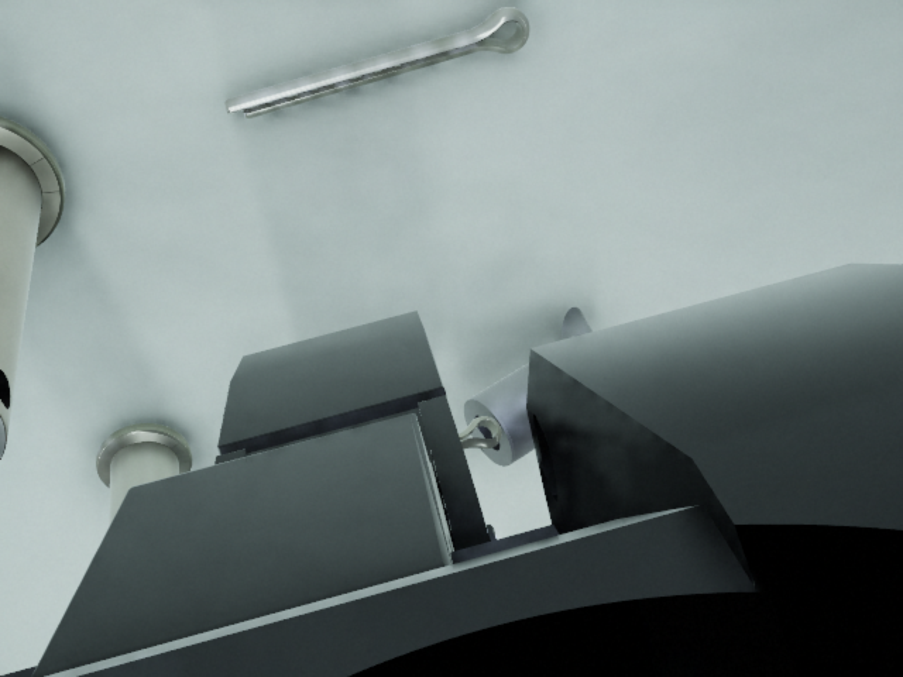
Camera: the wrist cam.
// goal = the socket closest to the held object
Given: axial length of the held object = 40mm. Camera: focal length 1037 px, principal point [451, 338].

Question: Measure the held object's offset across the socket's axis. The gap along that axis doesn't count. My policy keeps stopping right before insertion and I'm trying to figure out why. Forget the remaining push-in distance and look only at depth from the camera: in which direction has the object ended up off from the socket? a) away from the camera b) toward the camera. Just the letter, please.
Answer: b
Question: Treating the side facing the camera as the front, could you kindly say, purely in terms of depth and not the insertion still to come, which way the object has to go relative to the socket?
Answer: Toward the back
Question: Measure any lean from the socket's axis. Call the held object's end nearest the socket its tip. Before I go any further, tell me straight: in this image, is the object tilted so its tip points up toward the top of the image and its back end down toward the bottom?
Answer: No
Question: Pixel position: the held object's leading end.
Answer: [499, 427]
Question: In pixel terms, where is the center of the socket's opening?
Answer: [487, 433]
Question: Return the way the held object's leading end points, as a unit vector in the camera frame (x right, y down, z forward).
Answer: [0.87, -0.28, 0.39]
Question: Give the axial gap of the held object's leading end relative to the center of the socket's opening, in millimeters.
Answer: 0
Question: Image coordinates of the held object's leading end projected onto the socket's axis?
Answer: [486, 433]
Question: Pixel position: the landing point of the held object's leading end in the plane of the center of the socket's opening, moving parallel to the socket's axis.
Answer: [499, 426]
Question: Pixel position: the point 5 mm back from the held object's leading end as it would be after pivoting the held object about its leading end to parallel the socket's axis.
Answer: [479, 439]
